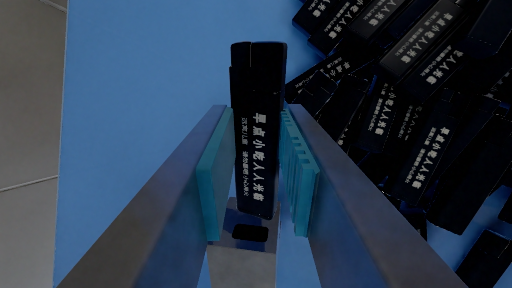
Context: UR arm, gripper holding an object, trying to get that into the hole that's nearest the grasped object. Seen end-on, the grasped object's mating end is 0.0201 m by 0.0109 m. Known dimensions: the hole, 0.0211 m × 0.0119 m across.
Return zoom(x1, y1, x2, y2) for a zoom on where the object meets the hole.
zoom(140, 8, 420, 288)
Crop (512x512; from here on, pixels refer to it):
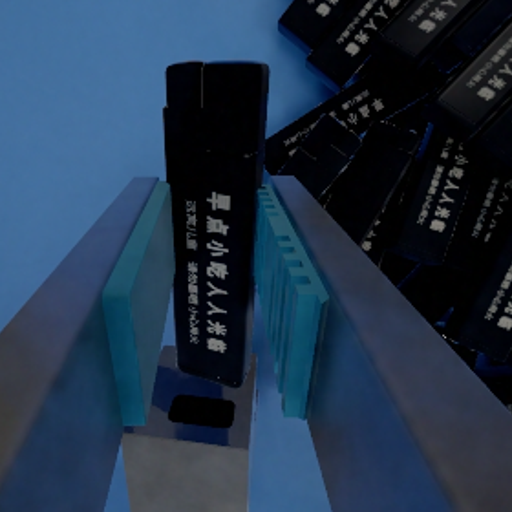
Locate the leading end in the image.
(213, 368)
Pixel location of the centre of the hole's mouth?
(201, 410)
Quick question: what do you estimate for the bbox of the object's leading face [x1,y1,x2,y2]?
[173, 346, 252, 392]
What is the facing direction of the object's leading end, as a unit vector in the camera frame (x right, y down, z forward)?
[0.00, 0.90, 0.44]
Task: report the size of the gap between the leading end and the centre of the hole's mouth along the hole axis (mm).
22.1
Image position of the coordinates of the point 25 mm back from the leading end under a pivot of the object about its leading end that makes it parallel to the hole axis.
(212, 290)
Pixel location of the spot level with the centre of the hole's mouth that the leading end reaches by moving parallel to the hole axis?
(214, 426)
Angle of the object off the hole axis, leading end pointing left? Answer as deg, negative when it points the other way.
0.8
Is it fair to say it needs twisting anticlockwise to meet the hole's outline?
Yes
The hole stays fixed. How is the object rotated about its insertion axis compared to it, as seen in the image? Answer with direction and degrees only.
clockwise 12.9 degrees
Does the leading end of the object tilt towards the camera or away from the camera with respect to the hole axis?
Away
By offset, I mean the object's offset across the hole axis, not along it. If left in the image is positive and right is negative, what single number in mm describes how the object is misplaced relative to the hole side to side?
-3.8 mm
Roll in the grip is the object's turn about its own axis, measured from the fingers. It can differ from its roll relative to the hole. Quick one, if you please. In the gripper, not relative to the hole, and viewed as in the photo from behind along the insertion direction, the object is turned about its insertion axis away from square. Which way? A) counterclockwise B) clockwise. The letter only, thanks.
B
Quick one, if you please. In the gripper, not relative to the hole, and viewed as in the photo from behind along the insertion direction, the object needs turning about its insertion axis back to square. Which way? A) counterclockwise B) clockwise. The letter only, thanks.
A
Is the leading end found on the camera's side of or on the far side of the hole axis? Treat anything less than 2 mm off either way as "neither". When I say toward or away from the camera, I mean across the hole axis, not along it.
Camera's side
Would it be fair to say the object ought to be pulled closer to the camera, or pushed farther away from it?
pushed
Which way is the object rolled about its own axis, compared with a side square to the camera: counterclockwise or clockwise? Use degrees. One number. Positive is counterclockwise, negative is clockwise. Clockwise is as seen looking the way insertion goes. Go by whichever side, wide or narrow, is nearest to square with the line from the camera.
-22.2
